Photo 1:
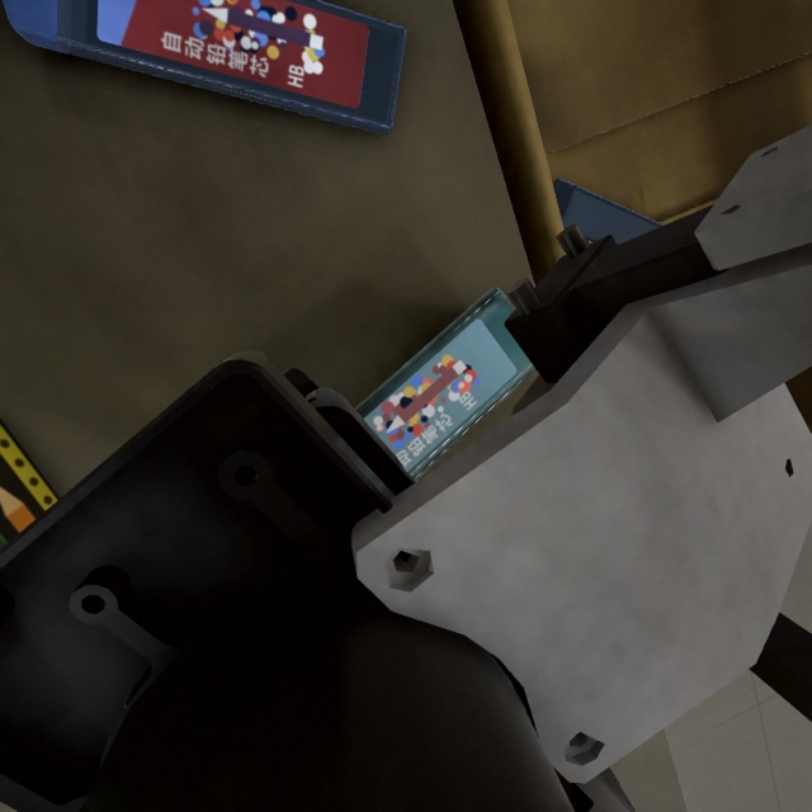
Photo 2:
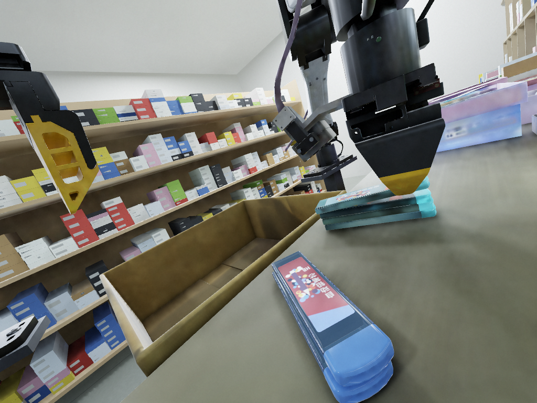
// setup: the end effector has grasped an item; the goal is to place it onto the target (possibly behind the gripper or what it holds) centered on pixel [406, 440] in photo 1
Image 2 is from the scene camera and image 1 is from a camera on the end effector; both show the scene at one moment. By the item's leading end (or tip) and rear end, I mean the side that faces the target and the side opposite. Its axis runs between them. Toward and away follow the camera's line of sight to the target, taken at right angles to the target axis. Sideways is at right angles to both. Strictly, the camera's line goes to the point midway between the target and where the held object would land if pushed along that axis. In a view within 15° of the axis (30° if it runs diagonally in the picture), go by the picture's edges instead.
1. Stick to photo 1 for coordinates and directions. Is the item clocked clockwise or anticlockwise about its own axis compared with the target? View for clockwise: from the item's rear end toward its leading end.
clockwise

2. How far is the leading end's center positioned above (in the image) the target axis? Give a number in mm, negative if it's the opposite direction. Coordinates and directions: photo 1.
+7

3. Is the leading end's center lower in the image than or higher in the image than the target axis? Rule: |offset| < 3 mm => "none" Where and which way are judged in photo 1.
higher

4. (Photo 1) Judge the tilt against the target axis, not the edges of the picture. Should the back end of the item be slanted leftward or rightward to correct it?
It should be slanted leftward.

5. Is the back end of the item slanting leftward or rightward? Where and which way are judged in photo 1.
It slants rightward.

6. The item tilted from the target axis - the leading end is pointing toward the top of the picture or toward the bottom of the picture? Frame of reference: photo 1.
down

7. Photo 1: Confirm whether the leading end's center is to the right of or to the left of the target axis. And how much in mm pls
5 mm left

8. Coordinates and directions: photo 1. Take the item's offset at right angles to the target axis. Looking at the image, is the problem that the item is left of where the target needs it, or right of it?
It's left of it.
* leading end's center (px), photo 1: [396, 426]
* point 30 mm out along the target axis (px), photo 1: [425, 468]
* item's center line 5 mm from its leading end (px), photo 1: [399, 429]
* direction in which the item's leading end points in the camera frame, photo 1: [-0.25, -0.16, 0.96]
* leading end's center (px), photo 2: [367, 198]
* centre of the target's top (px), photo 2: [368, 200]
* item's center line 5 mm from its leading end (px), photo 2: [365, 194]
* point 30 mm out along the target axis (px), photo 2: [363, 175]
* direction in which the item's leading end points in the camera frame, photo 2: [0.40, 0.90, 0.19]
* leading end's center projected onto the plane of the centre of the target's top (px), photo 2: [368, 203]
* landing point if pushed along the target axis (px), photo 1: [393, 422]
